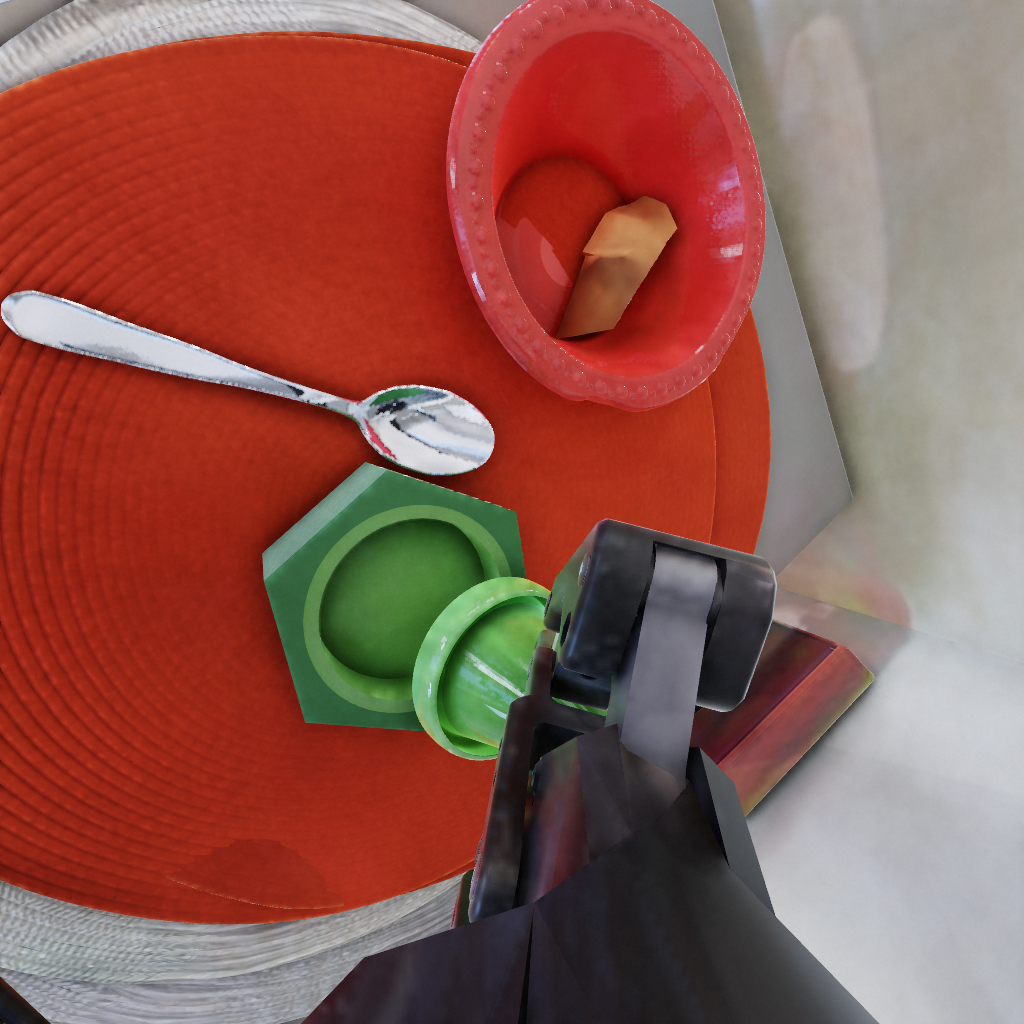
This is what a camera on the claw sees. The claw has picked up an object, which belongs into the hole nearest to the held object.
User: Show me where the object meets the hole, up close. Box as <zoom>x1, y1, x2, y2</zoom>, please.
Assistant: <zoom>230, 310, 780, 860</zoom>
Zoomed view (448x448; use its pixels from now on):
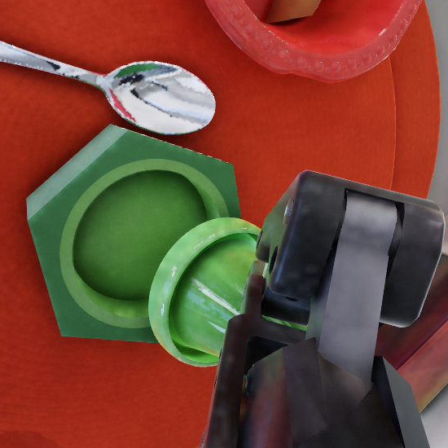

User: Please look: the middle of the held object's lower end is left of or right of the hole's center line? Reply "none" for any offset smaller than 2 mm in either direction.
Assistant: right

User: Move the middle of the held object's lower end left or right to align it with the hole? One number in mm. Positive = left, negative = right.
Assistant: 26.5

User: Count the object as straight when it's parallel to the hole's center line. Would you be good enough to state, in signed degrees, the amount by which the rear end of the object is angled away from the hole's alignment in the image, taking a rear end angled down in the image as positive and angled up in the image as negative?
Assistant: +2°

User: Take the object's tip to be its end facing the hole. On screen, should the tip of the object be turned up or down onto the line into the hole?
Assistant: down

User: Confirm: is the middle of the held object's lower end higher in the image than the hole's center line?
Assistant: no
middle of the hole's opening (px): (152, 245)
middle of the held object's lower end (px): (214, 286)
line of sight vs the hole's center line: 26°
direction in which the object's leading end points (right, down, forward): [-0.57, -0.18, 0.80]
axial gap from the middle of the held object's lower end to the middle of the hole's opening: 10.6 mm
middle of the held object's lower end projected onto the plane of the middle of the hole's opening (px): (205, 278)
